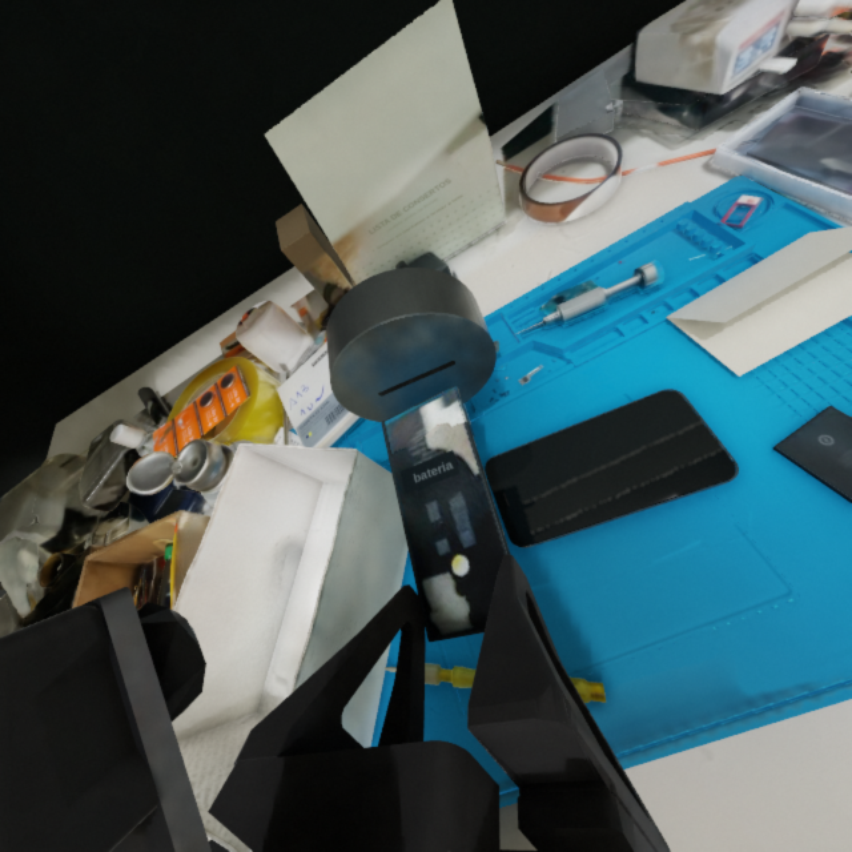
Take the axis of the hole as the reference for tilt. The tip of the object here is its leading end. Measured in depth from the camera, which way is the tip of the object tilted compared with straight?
Toward the camera
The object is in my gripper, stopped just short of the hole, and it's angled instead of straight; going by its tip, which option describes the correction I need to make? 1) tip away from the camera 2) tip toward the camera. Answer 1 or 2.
1
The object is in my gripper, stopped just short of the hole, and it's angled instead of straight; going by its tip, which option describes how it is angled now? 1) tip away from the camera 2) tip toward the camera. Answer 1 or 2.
2
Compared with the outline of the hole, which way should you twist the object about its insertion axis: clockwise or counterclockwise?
Twist it clockwise.
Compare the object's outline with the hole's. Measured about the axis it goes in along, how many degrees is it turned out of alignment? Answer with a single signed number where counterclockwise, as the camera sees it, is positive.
+8.7 degrees
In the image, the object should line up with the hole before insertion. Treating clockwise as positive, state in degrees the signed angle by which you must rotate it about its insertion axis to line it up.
+8.7°
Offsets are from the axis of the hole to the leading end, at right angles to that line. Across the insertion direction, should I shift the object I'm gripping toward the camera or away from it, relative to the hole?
I should shift it away from the camera.
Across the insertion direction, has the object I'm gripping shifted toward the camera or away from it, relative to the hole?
It has shifted toward the camera.
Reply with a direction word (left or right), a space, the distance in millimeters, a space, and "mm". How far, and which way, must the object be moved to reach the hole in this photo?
right 2.4 mm
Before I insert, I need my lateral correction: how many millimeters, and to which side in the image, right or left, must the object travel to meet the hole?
2.4 mm, right
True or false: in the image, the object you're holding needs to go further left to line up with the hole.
False
